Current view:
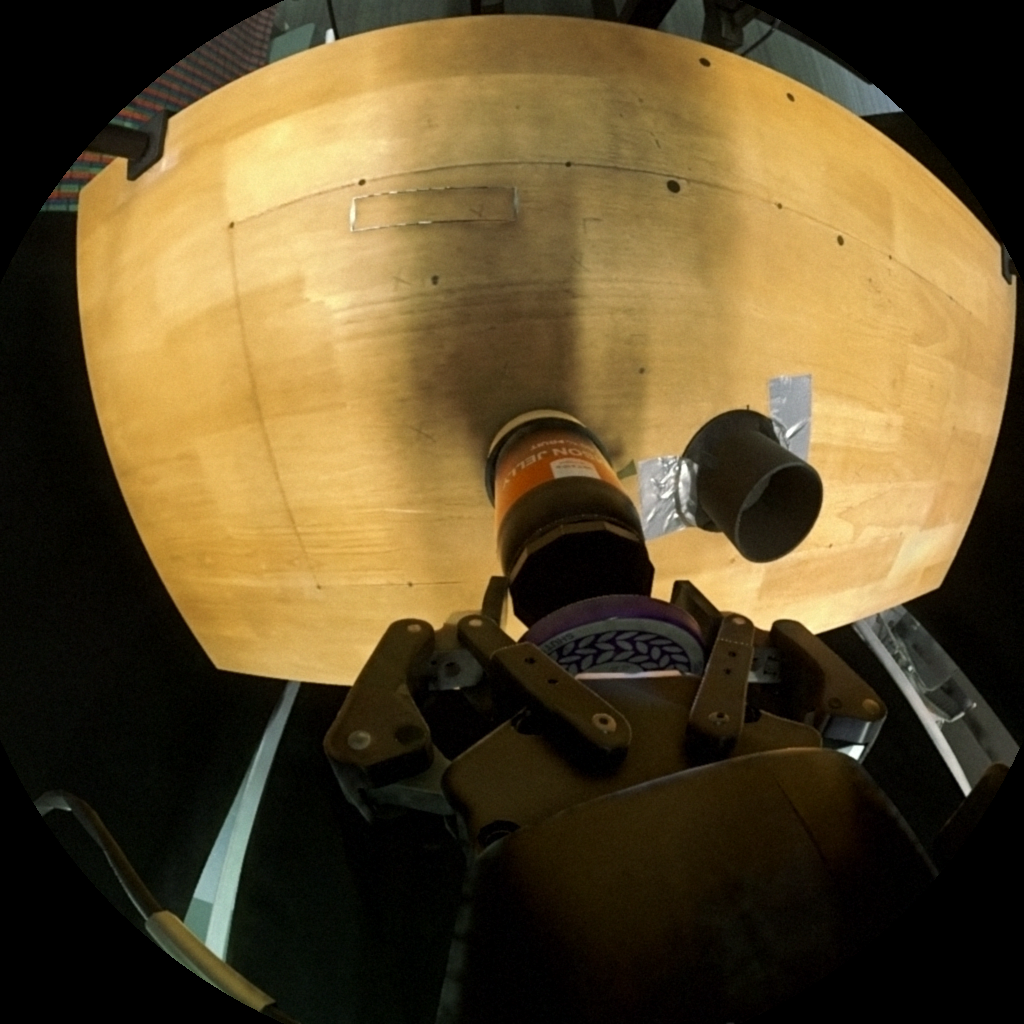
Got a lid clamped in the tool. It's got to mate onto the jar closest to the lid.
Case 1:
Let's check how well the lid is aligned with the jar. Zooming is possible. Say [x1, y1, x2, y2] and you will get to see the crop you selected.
[430, 450, 760, 780]
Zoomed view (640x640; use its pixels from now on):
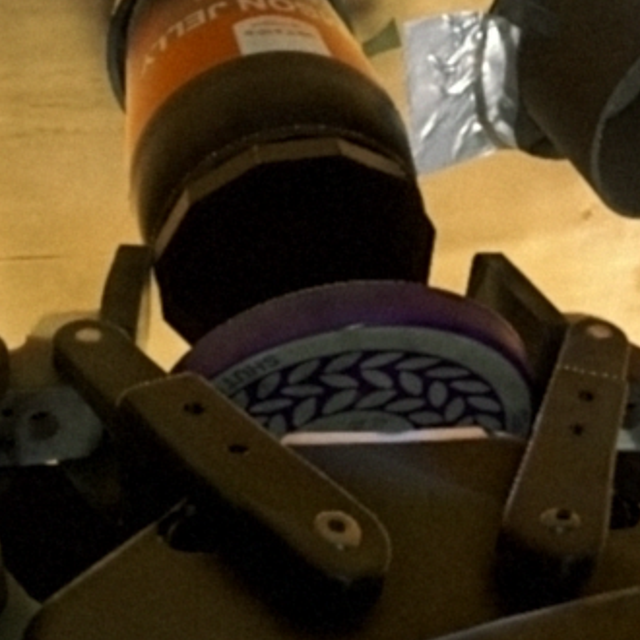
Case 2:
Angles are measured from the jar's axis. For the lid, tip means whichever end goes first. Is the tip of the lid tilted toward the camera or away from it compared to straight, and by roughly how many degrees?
Away from the camera, 2°
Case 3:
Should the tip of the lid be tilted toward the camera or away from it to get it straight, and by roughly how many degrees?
Toward the camera, 2°
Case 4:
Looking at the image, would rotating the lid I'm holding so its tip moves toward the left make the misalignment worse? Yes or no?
No
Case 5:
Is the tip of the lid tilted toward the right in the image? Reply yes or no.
yes
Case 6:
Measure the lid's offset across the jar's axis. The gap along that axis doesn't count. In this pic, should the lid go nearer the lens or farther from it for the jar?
Nearer
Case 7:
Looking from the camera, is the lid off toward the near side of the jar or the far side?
Far side
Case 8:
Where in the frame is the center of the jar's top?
x=300, y=277
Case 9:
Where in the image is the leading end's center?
x=343, y=424
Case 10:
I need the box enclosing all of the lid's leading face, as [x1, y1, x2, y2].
[150, 279, 527, 524]
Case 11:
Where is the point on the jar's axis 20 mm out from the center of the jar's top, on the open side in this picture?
x=319, y=346
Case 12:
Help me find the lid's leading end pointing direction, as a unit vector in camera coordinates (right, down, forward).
[0.05, -0.47, 0.88]
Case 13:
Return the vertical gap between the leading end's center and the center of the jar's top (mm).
38
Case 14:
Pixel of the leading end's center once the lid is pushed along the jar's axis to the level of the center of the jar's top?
x=305, y=285
